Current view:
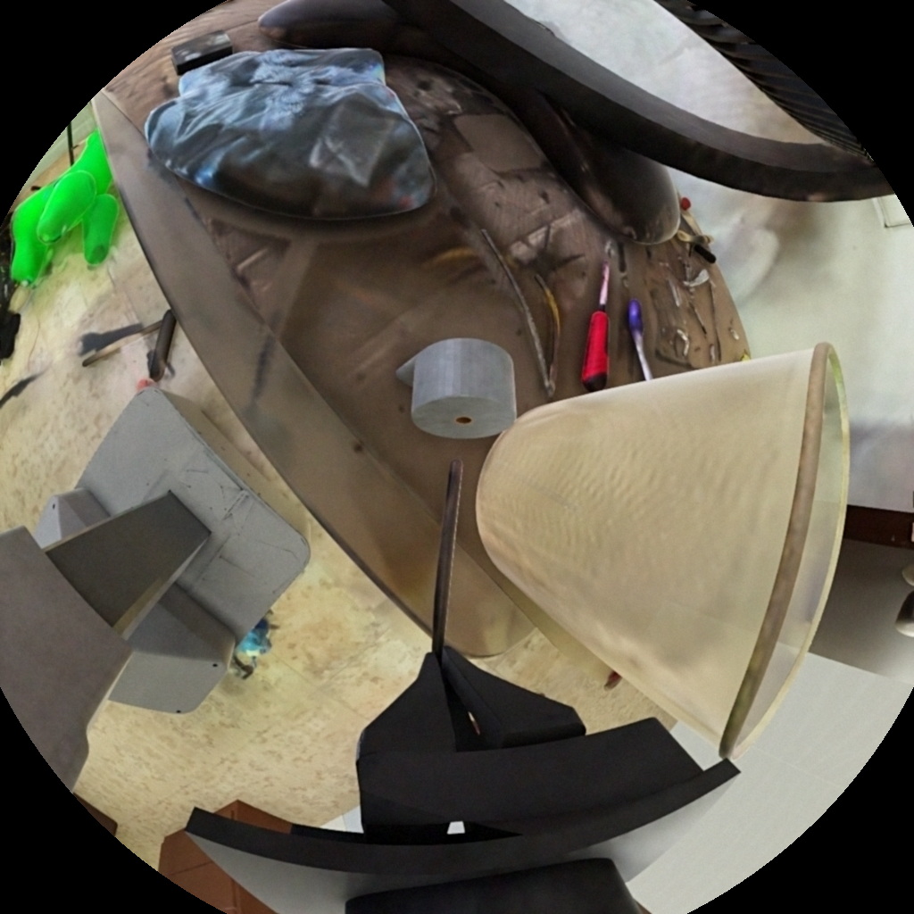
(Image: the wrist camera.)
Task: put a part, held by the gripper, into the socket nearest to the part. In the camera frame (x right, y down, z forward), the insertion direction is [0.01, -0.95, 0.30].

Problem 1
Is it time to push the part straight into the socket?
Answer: Not yet. Swing the part's back end 5° right and 14° closer to the camera, pivoting on its leading end. Move the part 2.5 mm right and 1.6 mm closer to the camera. Then push it straight in.
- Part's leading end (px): (456, 458)
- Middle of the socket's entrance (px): (463, 420)
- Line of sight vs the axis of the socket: 66°
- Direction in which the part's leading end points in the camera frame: [0.09, -0.99, 0.06]
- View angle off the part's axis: 87°
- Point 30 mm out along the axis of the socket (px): (463, 495)
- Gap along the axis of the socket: 15.2 mm
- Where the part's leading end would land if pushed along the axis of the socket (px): (457, 421)
